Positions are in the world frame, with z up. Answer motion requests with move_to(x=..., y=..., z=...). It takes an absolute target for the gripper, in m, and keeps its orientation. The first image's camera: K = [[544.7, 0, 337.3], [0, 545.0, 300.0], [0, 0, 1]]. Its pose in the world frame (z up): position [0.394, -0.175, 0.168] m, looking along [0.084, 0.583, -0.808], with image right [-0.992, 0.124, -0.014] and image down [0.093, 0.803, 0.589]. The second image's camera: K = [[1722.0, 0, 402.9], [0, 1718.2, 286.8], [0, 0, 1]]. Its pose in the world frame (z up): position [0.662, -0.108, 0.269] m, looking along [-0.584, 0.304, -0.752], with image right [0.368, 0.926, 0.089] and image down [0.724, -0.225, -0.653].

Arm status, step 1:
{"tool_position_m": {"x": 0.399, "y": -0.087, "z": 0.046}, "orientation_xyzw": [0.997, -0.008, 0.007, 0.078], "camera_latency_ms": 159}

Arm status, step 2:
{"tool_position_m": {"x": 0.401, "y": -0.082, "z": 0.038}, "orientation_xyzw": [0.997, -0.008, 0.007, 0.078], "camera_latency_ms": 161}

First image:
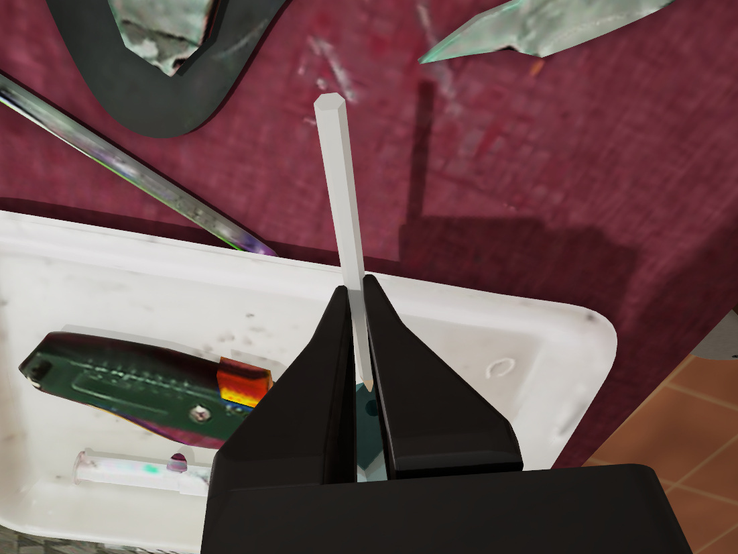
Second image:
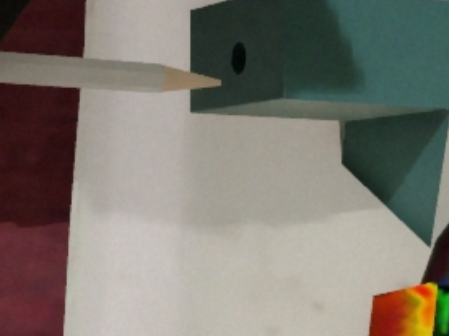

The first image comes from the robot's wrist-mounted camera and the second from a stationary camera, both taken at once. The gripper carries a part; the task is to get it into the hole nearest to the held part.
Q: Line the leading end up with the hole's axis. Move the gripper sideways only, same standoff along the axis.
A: move_to(x=0.400, y=-0.080, z=0.044)
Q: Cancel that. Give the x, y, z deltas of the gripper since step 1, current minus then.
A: {"x": 0.002, "y": 0.005, "z": -0.008}
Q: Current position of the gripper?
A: {"x": 0.401, "y": -0.082, "z": 0.038}
